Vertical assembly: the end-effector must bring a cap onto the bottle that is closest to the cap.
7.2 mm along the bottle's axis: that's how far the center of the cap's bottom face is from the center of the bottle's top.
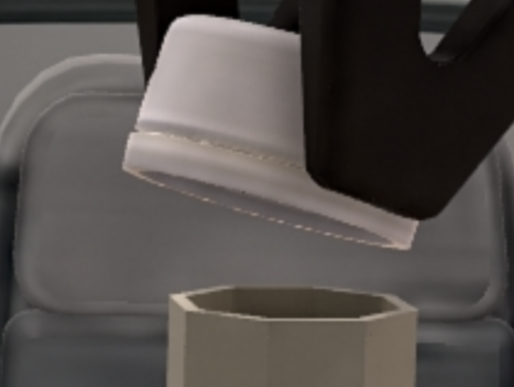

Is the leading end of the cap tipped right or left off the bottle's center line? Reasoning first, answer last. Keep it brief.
Leading end at (266, 208)
10 mm back along its center line: (293, 112)
If it were straight, that would be at (269, 108)
The difference has a component of 24.1 px right
At about 10.02 px/mm, that's 24.1 / 10.02 = 2.4 mm
Its rear end leans asin(2.4 / 10) = 14° that way, so its leading end points left
=> Left

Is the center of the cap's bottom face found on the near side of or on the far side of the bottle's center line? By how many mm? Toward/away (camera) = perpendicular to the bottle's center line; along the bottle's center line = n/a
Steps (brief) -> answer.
Leading end at (266, 208), bottle at (292, 302)
Gap along the axis ≈ 7.2 mm
Pushed straight on, it lands at (264, 279)
Its miss has a component of 22.5 px to the far side
Scale that way ≈ 1.46 px/mm
Offset = 22.5 / 1.46 = 15.4 mm
=> Far side, 15.4 mm

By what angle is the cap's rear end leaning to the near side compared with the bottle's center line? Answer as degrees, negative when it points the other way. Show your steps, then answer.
If it were straight, the cap would be seen about 83° from end-on
It's seen about 94° from end-on
Its rear end leans 94 - 83 = 11° to the far side, so its leading end points to the near side
=> -11
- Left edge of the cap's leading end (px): (121, 167)
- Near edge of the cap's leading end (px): (273, 198)
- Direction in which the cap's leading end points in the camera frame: [-0.26, 0.96, -0.05]
